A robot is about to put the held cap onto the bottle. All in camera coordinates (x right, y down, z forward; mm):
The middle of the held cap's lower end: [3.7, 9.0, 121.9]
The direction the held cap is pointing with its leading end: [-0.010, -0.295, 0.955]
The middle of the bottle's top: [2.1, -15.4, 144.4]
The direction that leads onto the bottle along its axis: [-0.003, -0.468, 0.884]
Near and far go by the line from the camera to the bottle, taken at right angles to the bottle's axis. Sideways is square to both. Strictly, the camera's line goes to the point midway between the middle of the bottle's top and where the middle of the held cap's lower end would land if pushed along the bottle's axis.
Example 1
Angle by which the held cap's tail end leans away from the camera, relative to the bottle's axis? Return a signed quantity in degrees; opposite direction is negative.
-11
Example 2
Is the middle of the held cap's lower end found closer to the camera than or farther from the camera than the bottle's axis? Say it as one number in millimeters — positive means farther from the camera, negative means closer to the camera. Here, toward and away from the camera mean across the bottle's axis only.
+11.1
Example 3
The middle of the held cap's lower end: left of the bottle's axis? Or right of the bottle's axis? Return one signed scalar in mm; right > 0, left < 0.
+0.9
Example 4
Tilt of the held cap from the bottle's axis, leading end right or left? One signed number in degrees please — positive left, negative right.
+1
